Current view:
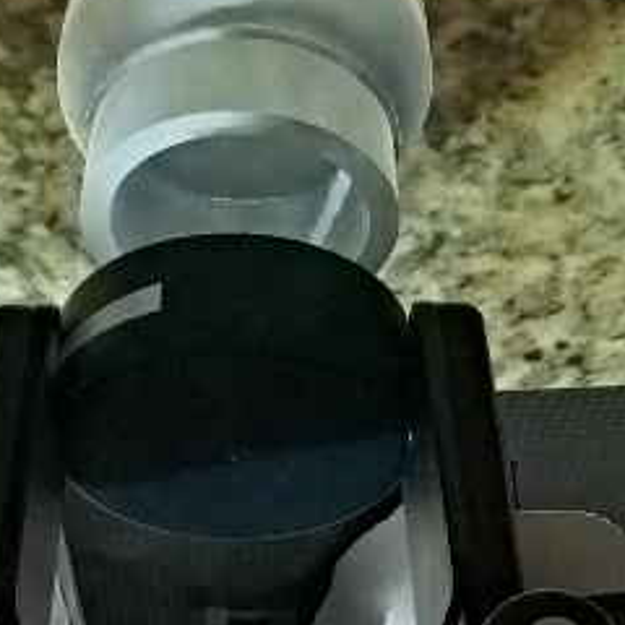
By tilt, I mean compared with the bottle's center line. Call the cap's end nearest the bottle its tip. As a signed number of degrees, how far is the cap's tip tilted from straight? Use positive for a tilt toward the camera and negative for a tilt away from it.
-2°

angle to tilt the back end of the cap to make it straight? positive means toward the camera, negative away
-2°

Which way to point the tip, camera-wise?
Toward the camera.

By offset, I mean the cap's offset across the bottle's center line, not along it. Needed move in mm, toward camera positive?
4.6 mm

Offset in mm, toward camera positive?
-4.6 mm

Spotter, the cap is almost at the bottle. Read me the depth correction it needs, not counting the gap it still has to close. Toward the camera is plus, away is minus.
+4.6 mm
